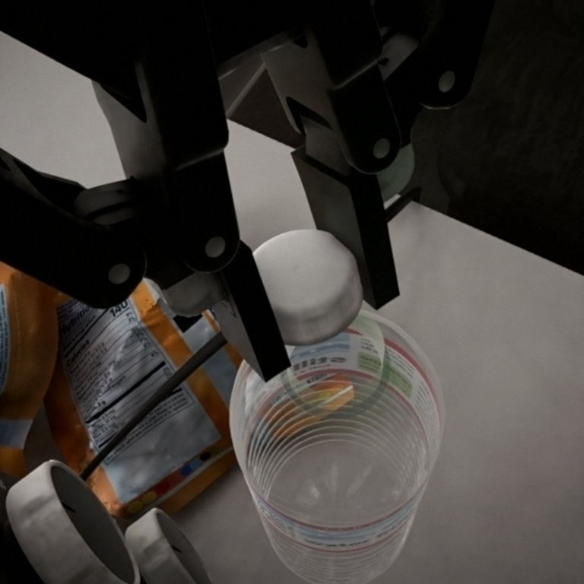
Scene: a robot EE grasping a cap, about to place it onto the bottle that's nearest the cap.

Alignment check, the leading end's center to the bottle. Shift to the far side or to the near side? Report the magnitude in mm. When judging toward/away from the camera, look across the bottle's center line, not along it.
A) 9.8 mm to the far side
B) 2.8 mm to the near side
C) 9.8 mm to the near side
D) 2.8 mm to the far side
C
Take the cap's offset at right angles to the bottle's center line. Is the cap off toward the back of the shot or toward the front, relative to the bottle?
Toward the back
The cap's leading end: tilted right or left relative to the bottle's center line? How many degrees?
Right, 7 degrees
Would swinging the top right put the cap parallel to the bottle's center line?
Yes
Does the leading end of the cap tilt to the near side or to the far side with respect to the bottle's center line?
Near side
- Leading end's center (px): (306, 299)
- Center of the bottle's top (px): (334, 364)
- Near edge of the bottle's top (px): (338, 417)
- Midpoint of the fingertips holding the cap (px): (313, 319)
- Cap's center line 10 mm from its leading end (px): (298, 272)
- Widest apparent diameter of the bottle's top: 112 px
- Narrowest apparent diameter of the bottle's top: 102 px
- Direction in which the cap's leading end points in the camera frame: [0.19, 0.64, 0.74]
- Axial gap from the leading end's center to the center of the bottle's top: 17.0 mm
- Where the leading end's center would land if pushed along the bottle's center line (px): (309, 330)
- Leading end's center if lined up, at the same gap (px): (333, 335)
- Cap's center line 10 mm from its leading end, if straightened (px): (304, 279)
